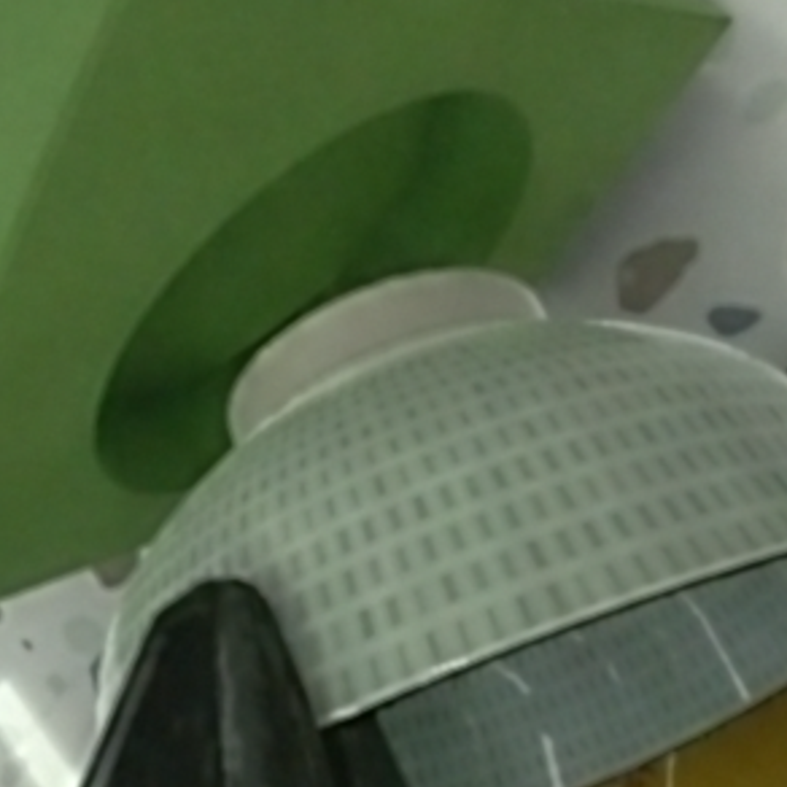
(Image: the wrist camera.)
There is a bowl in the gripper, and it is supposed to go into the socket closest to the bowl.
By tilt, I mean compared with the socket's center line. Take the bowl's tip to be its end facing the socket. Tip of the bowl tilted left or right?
Right

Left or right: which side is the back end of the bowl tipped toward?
Left

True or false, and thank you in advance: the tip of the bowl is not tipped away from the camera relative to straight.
False

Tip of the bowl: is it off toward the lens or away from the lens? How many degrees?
Away from the lens, 10°

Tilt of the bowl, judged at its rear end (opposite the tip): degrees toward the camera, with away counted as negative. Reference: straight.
10°
